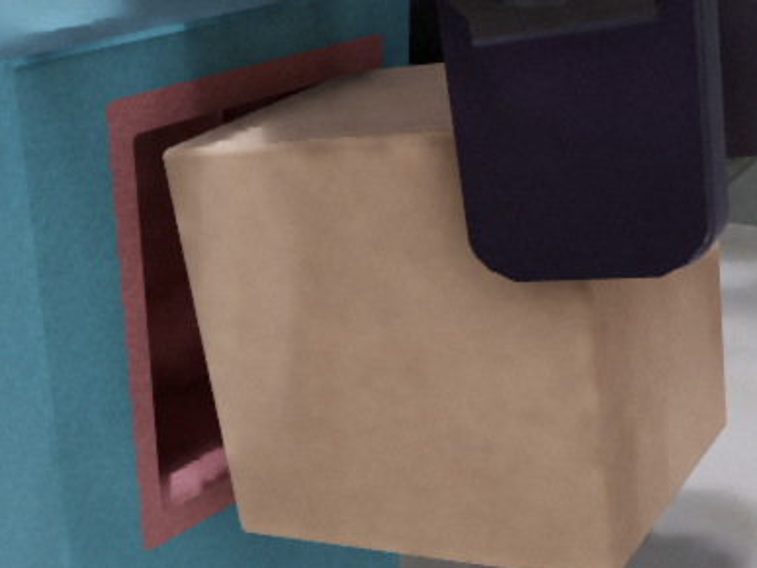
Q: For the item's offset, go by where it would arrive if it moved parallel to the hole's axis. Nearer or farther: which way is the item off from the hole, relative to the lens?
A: Nearer
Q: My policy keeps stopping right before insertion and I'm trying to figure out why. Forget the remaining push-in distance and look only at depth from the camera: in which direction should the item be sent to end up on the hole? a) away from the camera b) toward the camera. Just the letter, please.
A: a
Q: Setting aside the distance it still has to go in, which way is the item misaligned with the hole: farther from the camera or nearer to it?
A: Nearer
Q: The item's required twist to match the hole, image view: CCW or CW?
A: CW
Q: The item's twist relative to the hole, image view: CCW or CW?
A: CCW
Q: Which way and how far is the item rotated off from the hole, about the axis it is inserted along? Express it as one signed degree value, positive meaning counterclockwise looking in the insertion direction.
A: +2°
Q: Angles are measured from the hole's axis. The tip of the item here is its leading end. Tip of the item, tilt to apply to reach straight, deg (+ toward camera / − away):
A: -3°
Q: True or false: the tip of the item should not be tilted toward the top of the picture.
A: False
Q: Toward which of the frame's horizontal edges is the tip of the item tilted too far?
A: Toward the bottom edge
